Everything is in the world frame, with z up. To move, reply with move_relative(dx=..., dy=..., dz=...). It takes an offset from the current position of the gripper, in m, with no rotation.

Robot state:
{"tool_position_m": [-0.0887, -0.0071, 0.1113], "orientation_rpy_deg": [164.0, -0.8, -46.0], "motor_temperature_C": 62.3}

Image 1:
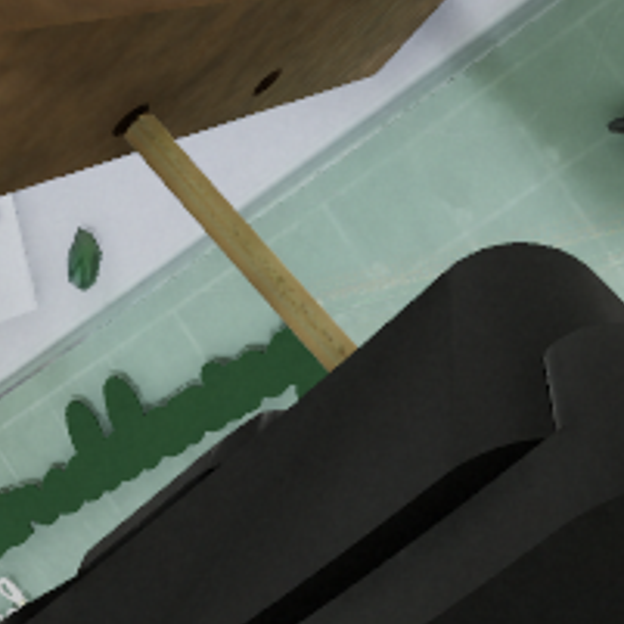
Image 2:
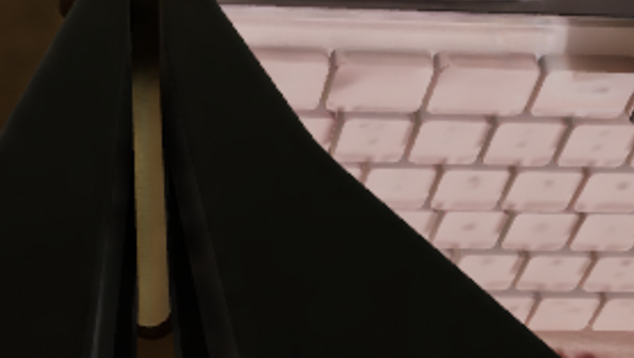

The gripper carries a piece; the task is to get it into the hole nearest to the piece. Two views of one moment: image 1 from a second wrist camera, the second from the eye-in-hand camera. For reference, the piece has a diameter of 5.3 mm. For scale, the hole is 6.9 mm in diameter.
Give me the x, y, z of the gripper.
[-0.0887, -0.0071, 0.1113]
